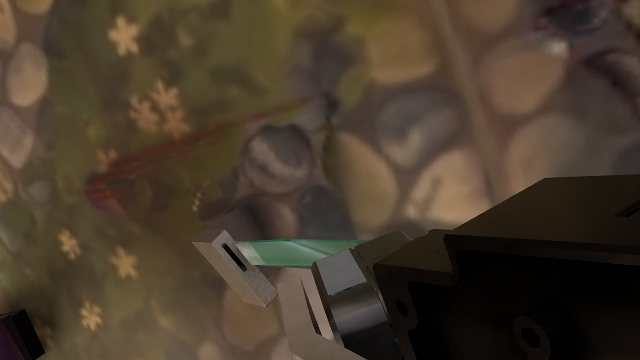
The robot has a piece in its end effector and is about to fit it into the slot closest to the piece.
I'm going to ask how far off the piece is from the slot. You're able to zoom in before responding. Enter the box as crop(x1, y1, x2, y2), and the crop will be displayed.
crop(210, 200, 310, 300)
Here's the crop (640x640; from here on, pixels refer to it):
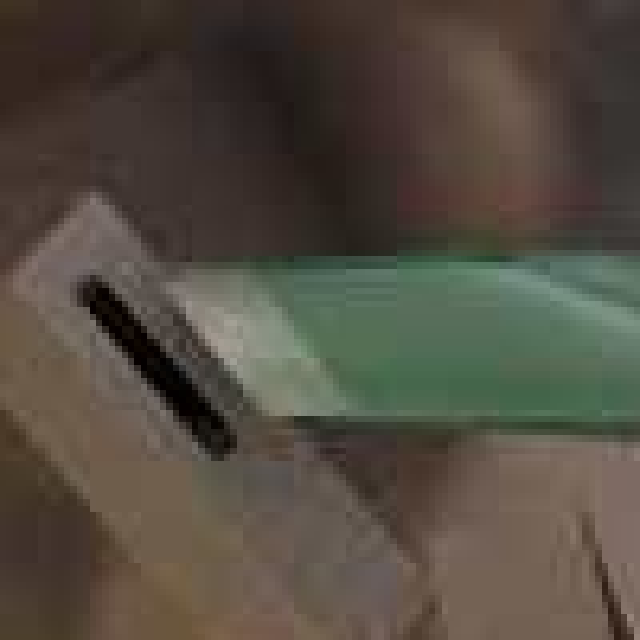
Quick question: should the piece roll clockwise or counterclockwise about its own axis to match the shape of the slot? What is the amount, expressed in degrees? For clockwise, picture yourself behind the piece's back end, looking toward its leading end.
counterclockwise, 1.6°
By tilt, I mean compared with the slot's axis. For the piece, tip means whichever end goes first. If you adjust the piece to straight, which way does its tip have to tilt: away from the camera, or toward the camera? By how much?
Away from the camera, 3.2 degrees
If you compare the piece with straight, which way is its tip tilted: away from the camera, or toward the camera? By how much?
Toward the camera, 3.2 degrees
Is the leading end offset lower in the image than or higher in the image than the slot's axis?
higher
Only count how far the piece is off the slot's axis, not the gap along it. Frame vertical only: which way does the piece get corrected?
Toward the bottom
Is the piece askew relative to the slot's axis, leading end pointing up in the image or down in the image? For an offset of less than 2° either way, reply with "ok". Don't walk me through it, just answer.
ok
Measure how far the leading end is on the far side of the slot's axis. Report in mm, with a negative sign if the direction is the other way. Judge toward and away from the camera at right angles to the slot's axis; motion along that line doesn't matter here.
+3.3
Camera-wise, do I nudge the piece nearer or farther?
nearer
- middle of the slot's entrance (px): [156, 367]
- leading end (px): [214, 339]
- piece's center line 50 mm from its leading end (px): [532, 352]
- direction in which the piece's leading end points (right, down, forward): [-0.53, 0.07, 0.84]
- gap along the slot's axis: 3.0 mm
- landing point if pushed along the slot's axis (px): [199, 337]
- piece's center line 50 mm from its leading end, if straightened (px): [495, 364]
